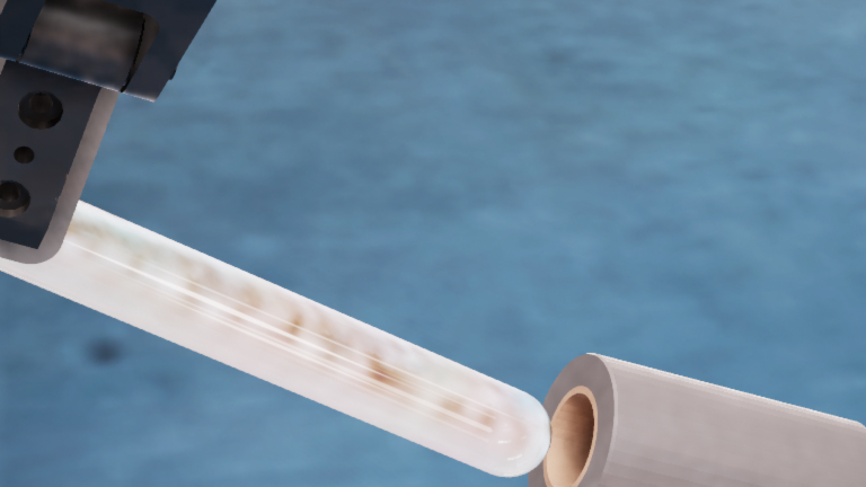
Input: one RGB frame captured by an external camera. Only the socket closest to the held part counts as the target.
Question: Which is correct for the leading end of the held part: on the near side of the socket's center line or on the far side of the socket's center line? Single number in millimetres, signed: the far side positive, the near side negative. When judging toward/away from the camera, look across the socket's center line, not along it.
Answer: -0.3

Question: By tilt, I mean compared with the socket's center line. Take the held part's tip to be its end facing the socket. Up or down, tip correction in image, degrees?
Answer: Up 8°

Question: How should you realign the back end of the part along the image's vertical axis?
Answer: Tilt it down

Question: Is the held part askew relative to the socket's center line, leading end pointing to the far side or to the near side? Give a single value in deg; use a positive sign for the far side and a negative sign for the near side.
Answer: 0

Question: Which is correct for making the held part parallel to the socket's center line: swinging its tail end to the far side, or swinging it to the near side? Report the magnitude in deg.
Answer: 0°
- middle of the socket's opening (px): [569, 441]
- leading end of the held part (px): [544, 448]
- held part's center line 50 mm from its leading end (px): [291, 341]
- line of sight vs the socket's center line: 65°
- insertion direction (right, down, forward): [0.90, 0.24, 0.36]
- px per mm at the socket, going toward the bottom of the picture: 5.8
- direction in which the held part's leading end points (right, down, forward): [0.85, 0.38, 0.35]
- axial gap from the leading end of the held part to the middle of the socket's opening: 4.5 mm
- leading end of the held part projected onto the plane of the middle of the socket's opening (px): [567, 454]
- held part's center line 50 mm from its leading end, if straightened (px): [277, 383]
